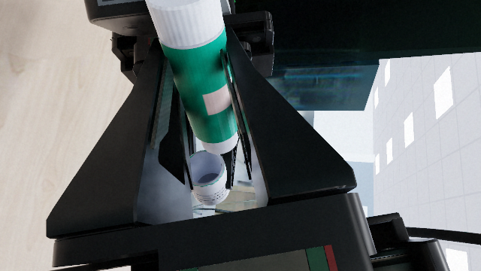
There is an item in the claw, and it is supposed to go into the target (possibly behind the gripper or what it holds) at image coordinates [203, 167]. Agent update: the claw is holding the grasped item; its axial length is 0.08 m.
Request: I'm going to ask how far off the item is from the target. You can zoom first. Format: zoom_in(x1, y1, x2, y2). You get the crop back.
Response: zoom_in(140, 30, 340, 230)
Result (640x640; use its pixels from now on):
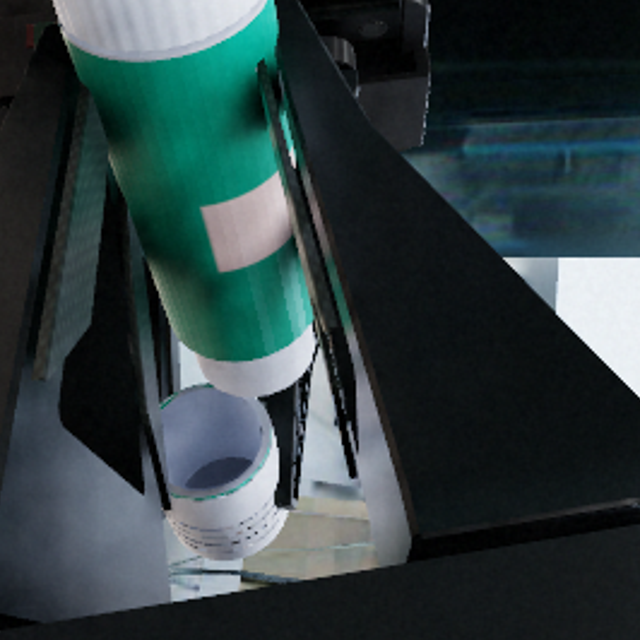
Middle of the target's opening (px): (205, 437)
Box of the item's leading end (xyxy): [197, 302, 315, 397]
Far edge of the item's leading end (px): (241, 305)
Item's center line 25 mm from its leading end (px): (229, 246)
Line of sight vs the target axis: 32°
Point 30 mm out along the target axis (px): (170, 343)
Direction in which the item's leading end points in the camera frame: [0.10, 0.61, 0.79]
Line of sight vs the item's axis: 38°
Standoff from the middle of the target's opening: 19.8 mm
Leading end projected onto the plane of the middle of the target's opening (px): (270, 409)
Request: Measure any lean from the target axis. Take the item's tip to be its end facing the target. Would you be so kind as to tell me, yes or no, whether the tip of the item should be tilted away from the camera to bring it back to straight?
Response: Yes
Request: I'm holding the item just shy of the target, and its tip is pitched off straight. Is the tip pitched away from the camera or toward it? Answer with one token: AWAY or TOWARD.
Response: TOWARD
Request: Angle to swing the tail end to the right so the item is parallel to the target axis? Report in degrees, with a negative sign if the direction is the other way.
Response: +1
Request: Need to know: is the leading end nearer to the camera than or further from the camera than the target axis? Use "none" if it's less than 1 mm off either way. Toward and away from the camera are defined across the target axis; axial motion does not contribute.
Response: Further
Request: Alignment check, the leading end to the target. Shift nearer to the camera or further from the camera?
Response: Nearer
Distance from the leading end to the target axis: 13.1 mm
